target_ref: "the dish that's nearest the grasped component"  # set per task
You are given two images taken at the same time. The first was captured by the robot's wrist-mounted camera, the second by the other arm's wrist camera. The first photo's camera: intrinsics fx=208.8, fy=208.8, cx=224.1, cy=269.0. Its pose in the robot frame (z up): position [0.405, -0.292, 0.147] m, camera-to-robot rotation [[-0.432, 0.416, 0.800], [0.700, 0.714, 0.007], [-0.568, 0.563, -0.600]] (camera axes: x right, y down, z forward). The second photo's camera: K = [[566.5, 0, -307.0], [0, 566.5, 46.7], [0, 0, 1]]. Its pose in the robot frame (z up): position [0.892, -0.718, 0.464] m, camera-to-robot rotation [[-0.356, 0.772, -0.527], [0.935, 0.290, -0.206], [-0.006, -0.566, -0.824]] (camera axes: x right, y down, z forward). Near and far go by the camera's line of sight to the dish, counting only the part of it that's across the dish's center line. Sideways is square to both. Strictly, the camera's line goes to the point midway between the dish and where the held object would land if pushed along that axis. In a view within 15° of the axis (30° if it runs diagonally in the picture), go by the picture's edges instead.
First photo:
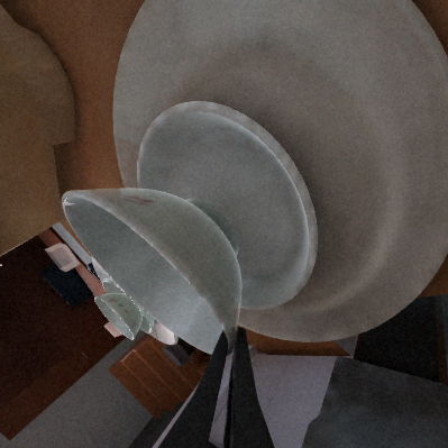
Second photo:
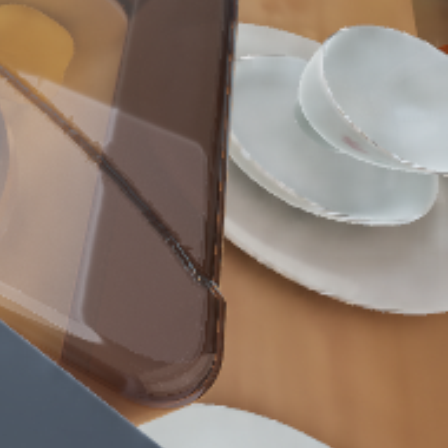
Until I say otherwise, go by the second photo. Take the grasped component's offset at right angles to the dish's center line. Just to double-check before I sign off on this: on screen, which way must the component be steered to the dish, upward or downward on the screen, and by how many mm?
Downward, 4 mm
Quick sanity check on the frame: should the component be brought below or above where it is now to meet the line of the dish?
Below
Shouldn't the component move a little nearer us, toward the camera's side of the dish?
Yes
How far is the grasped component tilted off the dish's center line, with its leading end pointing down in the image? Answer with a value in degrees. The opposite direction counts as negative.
-7.0
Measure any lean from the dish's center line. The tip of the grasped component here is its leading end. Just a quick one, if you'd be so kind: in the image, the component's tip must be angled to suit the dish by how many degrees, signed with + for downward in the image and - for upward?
+7.0°
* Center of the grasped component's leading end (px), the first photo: (208, 232)
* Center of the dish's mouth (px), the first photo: (208, 233)
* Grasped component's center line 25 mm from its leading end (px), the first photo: (184, 253)
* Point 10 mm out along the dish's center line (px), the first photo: (200, 239)
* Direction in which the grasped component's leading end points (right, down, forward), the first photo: [0.58, -0.65, 0.50]
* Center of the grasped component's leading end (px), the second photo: (327, 122)
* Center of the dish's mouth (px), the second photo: (322, 131)
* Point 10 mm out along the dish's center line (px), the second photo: (334, 125)
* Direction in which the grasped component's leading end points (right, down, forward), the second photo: [0.00, 0.46, 0.89]
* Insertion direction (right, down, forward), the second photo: [0.01, 0.57, 0.82]
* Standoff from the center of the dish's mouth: 0.005 m
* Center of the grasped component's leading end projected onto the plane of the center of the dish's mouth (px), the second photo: (322, 125)
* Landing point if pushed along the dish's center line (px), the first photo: (212, 229)
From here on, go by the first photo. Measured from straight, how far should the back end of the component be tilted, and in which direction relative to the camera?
5.8°, toward the camera
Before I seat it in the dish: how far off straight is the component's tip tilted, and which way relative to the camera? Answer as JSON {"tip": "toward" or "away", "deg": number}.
{"tip": "toward", "deg": 5.8}
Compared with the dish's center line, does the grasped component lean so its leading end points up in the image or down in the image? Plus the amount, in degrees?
4.5° up
